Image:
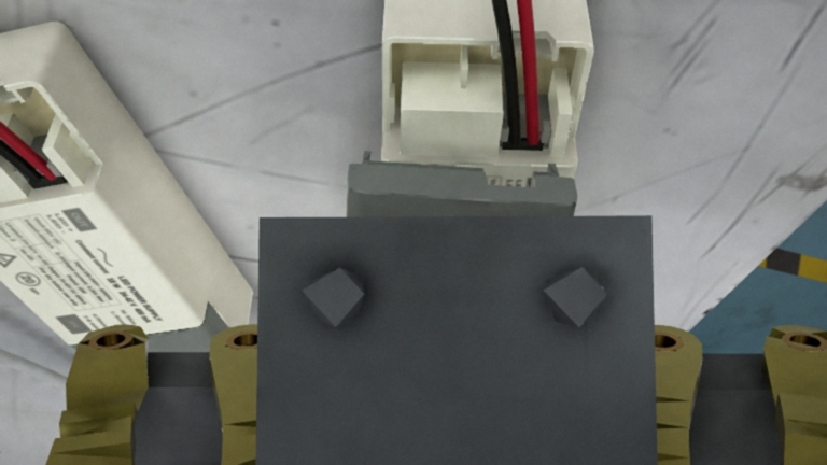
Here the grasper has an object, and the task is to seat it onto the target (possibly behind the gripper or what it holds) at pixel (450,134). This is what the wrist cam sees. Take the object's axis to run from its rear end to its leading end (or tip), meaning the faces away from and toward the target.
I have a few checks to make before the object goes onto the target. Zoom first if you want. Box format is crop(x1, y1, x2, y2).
crop(220, 0, 550, 330)
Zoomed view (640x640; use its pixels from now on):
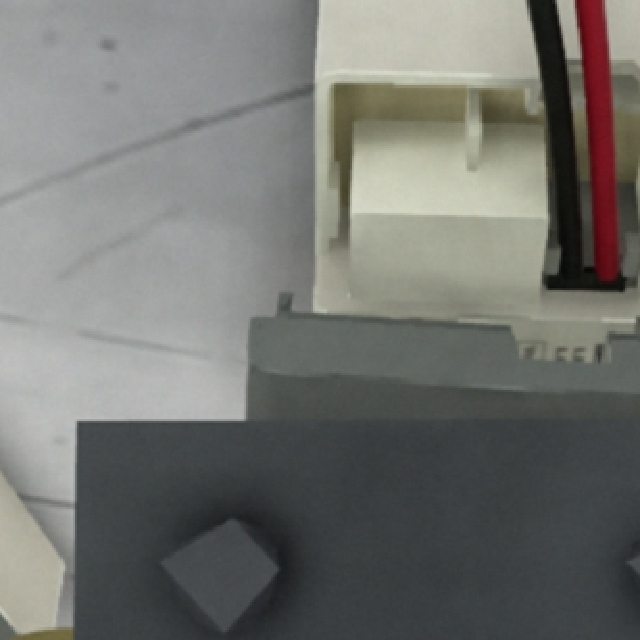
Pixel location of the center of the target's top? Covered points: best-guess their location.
(446, 260)
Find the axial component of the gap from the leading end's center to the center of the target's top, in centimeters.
1.24 cm
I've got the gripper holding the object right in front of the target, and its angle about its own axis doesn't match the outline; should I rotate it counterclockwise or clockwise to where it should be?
Rotate it 3° counterclockwise.
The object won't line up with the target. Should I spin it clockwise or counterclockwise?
Spin it 3° counterclockwise.
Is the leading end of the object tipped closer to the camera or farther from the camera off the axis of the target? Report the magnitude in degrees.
Farther, 11°
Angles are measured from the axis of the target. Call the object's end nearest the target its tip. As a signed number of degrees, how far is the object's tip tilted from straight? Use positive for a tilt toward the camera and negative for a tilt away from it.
-11°
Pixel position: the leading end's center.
(454, 388)
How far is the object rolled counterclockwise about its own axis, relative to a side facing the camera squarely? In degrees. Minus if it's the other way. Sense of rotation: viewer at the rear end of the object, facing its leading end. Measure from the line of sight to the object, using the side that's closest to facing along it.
-6
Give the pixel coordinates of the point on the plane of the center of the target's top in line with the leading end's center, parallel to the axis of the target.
(453, 299)
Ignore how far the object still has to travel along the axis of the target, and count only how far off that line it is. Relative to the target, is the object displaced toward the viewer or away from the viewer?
Away from the viewer
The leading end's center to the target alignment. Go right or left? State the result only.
Left
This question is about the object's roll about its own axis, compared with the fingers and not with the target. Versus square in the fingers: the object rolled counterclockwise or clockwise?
Clockwise
